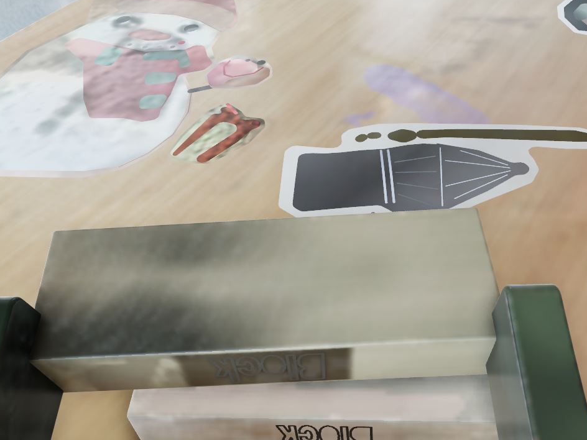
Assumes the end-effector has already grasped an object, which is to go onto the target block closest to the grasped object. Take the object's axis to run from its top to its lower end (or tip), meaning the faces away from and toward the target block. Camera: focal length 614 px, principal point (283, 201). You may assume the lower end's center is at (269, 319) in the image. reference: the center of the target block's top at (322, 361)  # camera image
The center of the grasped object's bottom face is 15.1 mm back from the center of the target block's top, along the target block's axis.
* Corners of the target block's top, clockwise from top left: (153, 310), (508, 308), (535, 425), (123, 417)
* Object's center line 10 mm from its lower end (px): (264, 292)
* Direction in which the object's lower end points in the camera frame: [0.07, 0.60, 0.80]
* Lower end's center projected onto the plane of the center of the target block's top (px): (279, 363)
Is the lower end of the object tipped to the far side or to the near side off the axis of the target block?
Far side
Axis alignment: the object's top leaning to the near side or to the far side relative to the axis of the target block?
Near side
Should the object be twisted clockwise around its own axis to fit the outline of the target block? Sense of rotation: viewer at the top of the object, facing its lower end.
Yes
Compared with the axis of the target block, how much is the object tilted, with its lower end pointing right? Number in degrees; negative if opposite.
-1
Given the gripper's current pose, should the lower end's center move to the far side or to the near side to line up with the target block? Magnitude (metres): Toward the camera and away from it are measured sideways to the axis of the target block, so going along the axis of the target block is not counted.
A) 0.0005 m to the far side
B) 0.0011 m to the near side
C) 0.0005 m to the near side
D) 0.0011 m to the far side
B
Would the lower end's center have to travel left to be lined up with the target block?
No
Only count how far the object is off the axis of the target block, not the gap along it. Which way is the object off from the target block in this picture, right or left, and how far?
Left, 8.4 mm
